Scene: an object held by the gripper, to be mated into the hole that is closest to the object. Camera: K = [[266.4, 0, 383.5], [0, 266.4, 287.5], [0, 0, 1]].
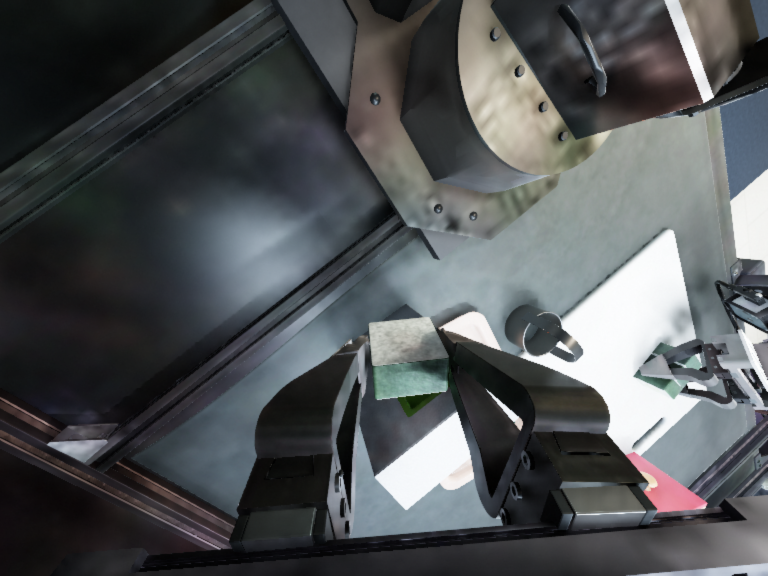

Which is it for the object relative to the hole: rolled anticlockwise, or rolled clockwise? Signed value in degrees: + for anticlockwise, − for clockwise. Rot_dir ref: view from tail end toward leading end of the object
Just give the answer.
-14

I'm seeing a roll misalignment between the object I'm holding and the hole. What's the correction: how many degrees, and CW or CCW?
14° CCW

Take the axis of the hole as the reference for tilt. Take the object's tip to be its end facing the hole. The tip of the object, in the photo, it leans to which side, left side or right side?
left

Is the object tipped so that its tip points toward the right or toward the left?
Its tip points toward the left.

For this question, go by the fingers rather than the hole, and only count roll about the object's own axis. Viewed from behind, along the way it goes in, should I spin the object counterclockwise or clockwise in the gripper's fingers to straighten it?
clockwise

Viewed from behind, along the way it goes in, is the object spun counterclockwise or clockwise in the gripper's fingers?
counterclockwise

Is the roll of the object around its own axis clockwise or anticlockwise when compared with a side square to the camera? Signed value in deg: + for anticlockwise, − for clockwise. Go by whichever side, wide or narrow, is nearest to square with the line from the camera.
9

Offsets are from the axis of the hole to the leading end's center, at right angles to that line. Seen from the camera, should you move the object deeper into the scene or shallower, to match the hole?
Deeper

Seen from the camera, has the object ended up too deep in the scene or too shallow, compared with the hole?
Too shallow

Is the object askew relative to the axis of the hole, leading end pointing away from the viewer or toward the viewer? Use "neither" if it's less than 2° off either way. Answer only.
Away

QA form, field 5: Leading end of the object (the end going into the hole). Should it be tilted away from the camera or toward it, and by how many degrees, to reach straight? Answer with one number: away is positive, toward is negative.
-9°

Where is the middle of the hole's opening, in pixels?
(422, 374)

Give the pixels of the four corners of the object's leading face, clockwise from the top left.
(370, 352), (429, 345), (448, 392), (374, 401)

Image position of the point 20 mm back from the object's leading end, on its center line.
(404, 339)

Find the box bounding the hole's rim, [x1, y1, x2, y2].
[390, 345, 459, 410]

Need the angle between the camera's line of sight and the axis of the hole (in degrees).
50°

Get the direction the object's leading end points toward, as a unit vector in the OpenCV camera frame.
[0.06, 0.91, 0.41]

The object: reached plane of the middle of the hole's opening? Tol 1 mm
No

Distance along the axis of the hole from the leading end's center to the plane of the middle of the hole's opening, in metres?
0.030 m

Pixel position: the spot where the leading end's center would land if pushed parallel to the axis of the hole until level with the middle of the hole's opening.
(428, 404)

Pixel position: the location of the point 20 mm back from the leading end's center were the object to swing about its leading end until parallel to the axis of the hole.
(387, 344)

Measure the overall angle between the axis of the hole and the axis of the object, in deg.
27°
